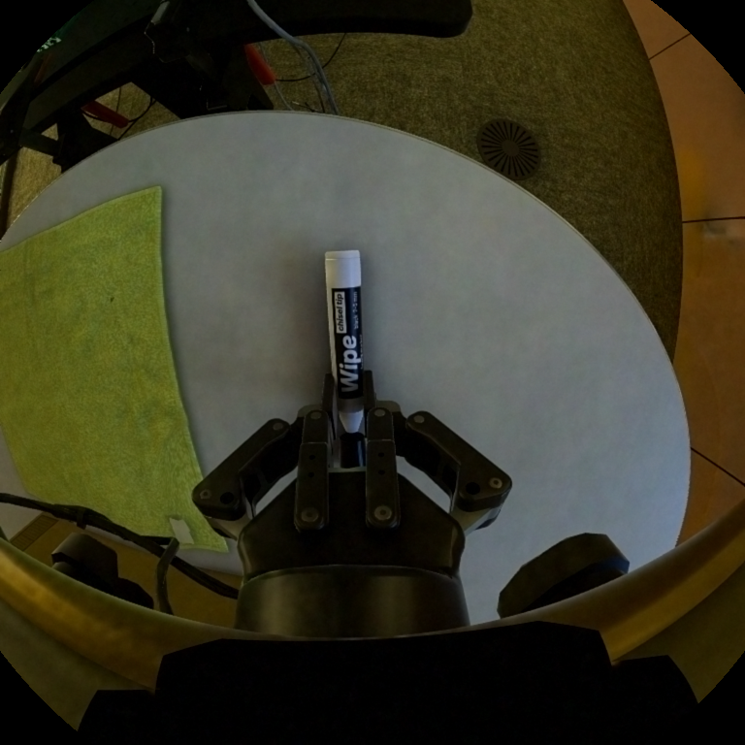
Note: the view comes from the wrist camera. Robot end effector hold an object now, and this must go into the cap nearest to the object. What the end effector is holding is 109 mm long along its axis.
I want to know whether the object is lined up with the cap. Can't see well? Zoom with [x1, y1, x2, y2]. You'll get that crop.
[300, 350, 410, 460]
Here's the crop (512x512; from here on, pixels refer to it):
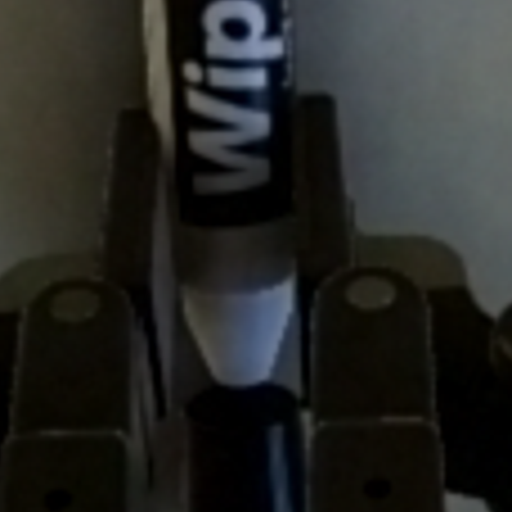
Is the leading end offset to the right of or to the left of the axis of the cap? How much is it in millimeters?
0.4 mm right
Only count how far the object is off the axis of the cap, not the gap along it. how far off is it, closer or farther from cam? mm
farther, 3.2 mm
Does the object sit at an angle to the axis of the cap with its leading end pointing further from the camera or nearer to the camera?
further
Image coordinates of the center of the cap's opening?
(241, 405)
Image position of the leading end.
(241, 370)
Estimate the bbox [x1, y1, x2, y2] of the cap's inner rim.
[188, 382, 295, 429]
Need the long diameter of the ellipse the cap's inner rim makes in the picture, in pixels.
107
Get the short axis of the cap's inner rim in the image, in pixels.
47
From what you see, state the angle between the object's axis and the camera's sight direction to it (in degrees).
58
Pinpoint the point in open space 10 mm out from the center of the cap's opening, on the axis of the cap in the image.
(236, 338)
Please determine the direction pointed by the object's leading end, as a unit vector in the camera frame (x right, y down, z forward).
[0.03, 0.93, 0.37]
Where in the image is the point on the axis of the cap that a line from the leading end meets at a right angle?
(239, 380)
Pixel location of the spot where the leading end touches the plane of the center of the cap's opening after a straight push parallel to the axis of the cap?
(243, 395)
